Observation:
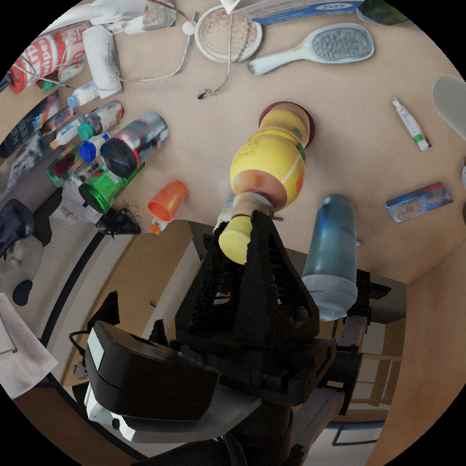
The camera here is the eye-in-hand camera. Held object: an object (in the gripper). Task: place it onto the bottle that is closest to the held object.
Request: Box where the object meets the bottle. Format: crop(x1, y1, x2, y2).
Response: crop(210, 190, 310, 290)
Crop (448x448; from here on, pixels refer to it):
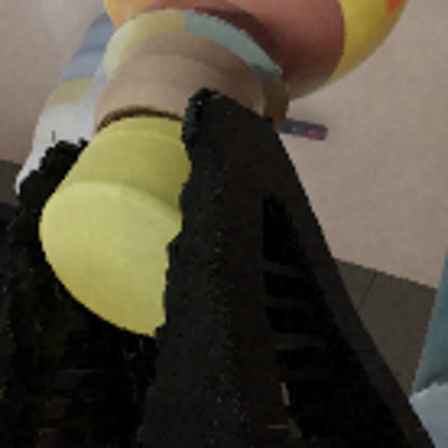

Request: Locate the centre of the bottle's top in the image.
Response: [165, 157]

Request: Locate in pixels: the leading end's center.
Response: [171, 197]

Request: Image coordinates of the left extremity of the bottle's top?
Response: [92, 127]

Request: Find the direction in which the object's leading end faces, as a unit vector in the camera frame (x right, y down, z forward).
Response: [0.44, -0.61, 0.66]

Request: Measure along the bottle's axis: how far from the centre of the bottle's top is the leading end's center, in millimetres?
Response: 5.9 mm

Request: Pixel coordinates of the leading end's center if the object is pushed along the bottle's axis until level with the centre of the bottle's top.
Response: [183, 168]

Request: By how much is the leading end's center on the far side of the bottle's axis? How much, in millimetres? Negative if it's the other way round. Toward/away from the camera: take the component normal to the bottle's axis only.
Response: +0.9

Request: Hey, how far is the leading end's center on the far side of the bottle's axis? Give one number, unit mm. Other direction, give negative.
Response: +0.9

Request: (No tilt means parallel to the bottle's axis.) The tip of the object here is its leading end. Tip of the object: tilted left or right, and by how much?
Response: Right by 7.9°

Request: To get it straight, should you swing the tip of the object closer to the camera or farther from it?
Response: closer

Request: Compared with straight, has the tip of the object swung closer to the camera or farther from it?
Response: farther
